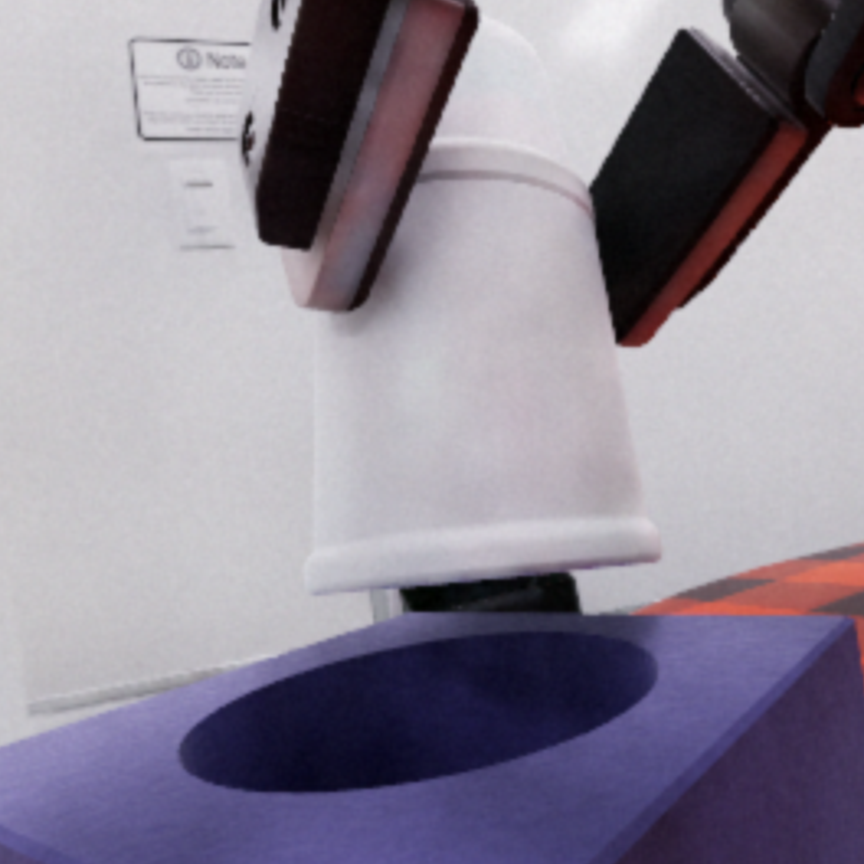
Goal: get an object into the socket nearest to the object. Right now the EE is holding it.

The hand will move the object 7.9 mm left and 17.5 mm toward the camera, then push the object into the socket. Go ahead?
Not yet. Tilt the object's top 3° left and 8° toward the camera, pivoting on its bottom. Then make that move, and slide it straight in.
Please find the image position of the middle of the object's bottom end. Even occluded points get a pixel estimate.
(487, 579)
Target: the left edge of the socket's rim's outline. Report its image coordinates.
(190, 729)
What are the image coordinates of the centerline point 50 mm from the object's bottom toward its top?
(454, 203)
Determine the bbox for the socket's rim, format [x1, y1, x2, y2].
[178, 631, 657, 793]
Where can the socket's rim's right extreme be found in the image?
(651, 653)
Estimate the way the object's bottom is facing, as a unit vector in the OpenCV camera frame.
[0.09, 0.98, -0.18]
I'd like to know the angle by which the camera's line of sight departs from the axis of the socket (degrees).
75°
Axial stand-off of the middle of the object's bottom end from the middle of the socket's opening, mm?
7.5 mm
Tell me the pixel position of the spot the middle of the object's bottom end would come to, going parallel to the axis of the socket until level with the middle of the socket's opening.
(495, 640)
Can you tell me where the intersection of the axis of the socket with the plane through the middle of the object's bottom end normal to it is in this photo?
(418, 614)
